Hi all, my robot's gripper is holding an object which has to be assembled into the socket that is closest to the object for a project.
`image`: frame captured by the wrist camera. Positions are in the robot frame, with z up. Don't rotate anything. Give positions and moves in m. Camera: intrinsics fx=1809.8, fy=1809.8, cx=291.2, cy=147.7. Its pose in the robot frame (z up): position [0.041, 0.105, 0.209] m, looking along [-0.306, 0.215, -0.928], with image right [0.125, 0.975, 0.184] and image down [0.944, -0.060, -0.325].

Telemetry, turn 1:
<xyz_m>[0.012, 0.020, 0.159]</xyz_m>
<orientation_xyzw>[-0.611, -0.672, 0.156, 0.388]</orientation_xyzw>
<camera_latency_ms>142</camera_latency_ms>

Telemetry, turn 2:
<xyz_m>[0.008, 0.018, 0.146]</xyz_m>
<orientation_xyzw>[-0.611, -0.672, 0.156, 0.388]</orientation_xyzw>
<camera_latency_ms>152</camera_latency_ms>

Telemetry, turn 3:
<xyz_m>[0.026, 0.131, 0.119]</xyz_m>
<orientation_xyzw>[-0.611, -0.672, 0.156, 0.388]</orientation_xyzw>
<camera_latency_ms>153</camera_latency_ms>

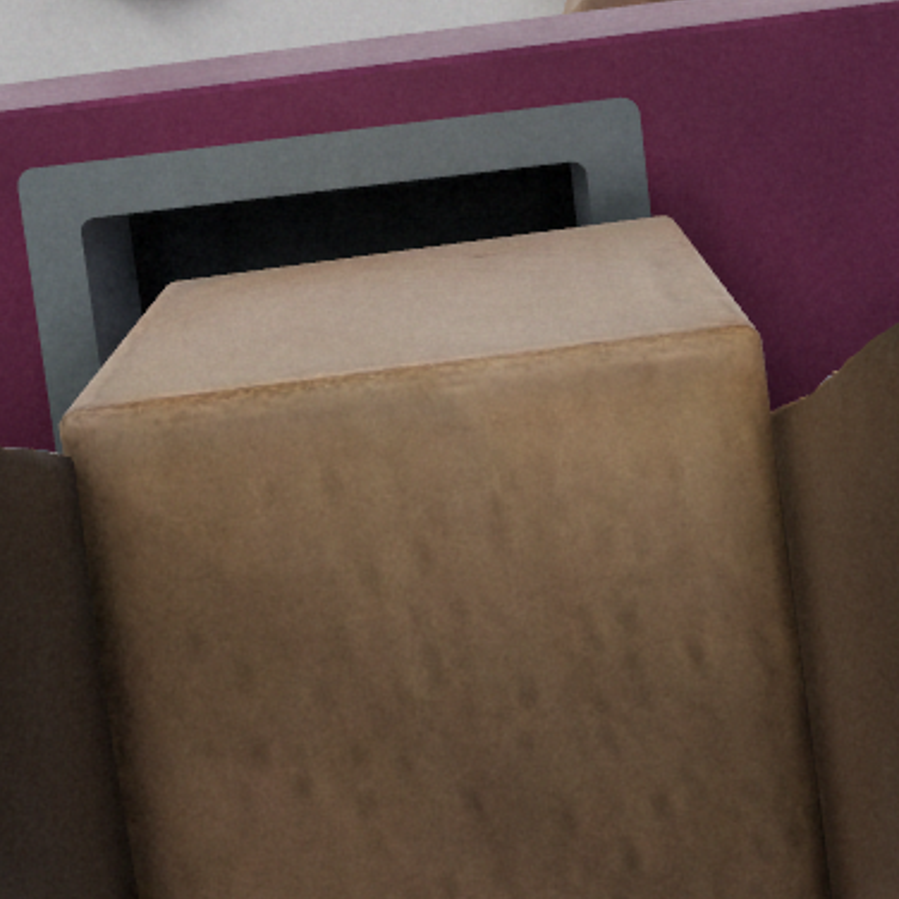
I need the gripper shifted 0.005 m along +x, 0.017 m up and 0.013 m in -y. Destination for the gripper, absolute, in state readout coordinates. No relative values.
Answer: [0.031, 0.118, 0.136]
